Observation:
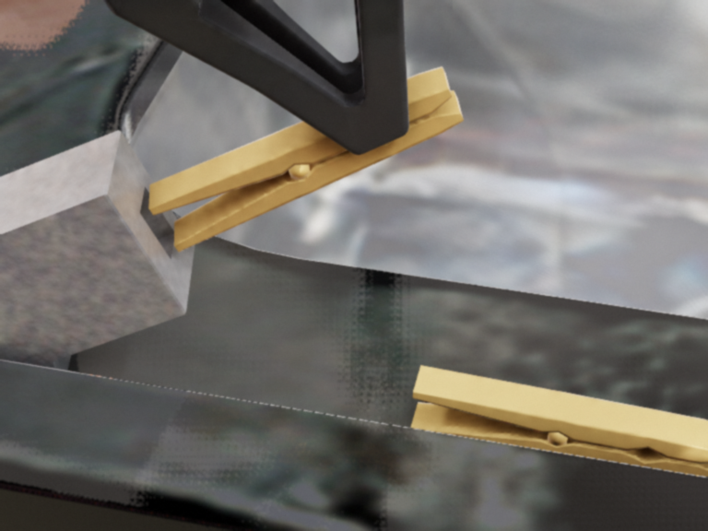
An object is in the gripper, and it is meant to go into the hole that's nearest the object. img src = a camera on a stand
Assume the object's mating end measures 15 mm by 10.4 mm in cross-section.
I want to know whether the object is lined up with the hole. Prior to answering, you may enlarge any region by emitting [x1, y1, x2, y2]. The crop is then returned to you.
[140, 50, 420, 330]
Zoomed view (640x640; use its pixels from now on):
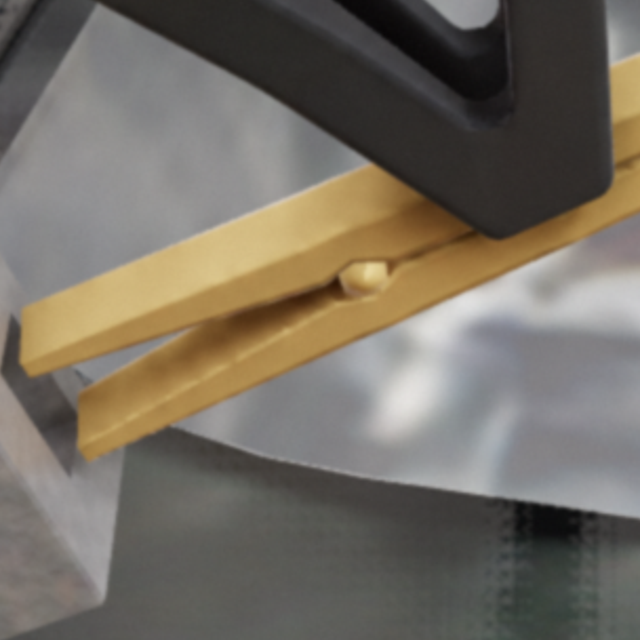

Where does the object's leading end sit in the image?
x=54, y=385

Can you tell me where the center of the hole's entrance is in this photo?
x=40, y=396

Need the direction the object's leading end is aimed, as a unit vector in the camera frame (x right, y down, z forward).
[-0.91, 0.38, 0.19]

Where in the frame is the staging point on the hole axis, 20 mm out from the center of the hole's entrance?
x=204, y=334

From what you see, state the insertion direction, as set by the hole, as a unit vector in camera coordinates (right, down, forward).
[-0.91, 0.32, 0.25]

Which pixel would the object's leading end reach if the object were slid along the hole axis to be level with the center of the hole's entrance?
x=39, y=390

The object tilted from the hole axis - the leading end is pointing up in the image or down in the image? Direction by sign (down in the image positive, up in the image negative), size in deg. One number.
3

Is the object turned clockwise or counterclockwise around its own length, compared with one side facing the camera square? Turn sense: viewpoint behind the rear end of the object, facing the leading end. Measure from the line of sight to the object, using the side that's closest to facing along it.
Counterclockwise

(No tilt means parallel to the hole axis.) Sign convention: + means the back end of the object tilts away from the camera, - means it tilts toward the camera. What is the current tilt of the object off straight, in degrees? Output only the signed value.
+4

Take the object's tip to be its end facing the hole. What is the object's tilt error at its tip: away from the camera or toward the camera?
The tip is off by 4° toward the camera.

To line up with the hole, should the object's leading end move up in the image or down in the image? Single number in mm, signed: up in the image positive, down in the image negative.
-1

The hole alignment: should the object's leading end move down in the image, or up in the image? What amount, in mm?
Down, 1 mm
